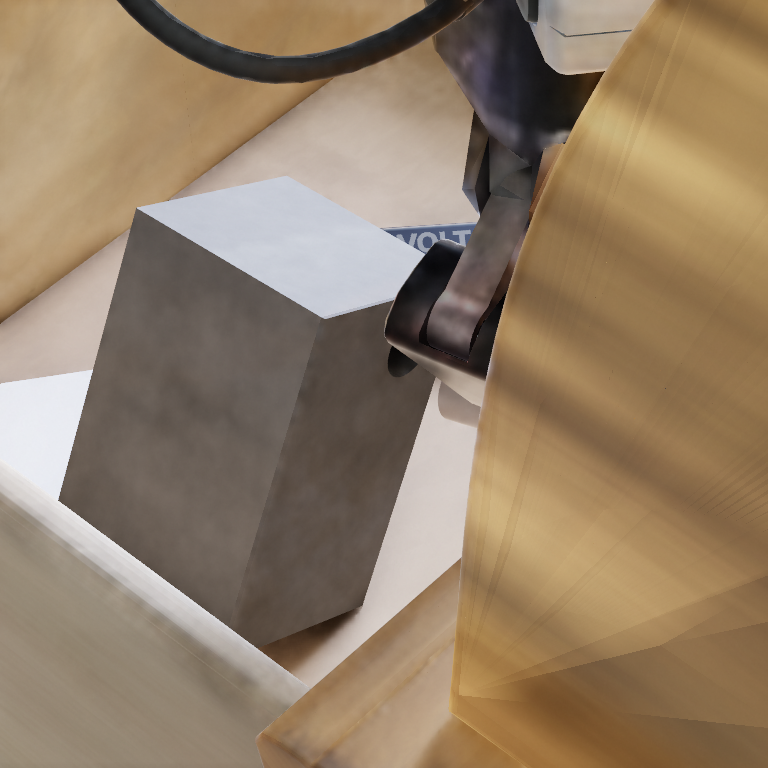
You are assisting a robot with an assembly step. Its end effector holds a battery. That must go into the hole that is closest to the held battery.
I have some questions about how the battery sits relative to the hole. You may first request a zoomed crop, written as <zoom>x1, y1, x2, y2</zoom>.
<zoom>350, 250, 540, 440</zoom>
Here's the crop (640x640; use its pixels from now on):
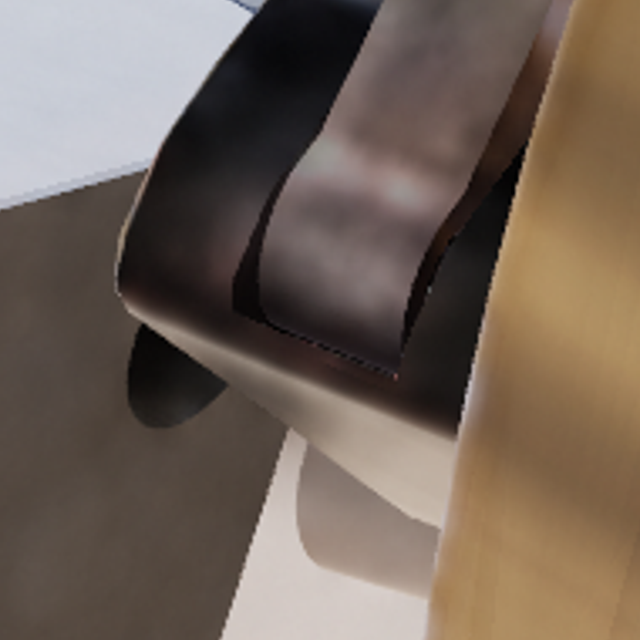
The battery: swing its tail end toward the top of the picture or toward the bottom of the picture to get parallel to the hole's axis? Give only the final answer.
down
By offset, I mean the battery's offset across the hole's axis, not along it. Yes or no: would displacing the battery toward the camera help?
Yes
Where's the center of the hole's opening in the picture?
[206, 319]
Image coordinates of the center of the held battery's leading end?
[335, 462]
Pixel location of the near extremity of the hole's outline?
[157, 290]
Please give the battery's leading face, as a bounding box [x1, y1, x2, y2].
[277, 361, 391, 562]
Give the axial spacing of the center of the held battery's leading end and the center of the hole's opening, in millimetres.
11.2 mm
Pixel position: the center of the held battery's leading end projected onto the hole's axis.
[336, 395]
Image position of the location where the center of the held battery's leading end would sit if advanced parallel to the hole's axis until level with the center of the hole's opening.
[206, 385]
